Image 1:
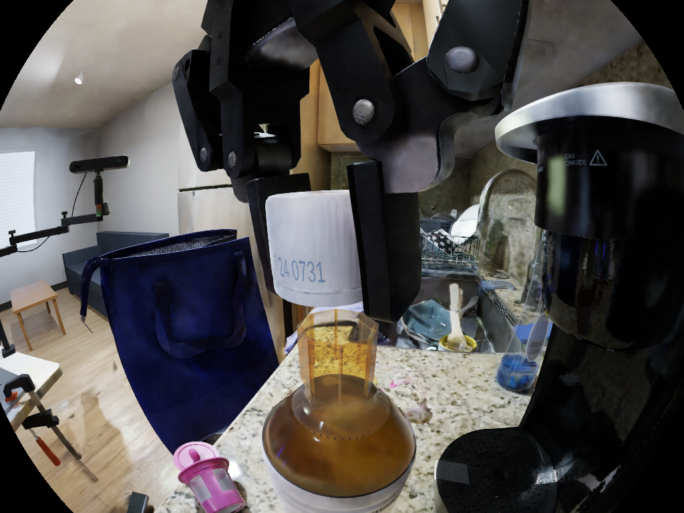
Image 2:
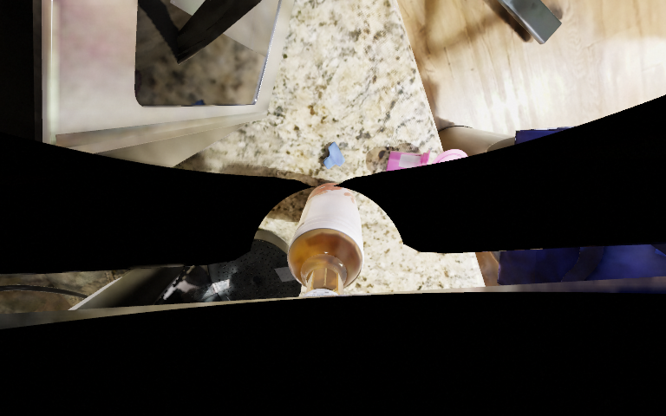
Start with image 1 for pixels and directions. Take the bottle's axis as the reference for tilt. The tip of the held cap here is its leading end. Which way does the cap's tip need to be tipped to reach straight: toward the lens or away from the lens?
Toward the lens, by 4°.

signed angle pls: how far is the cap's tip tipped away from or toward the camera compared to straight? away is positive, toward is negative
+4°

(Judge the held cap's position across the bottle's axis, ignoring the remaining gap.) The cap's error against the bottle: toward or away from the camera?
Toward

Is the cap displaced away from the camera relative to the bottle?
No

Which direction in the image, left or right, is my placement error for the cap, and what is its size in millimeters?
Left, 3 mm

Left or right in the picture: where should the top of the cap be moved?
Right

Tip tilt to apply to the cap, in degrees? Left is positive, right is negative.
+3°

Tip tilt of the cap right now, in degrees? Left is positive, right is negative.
-3°
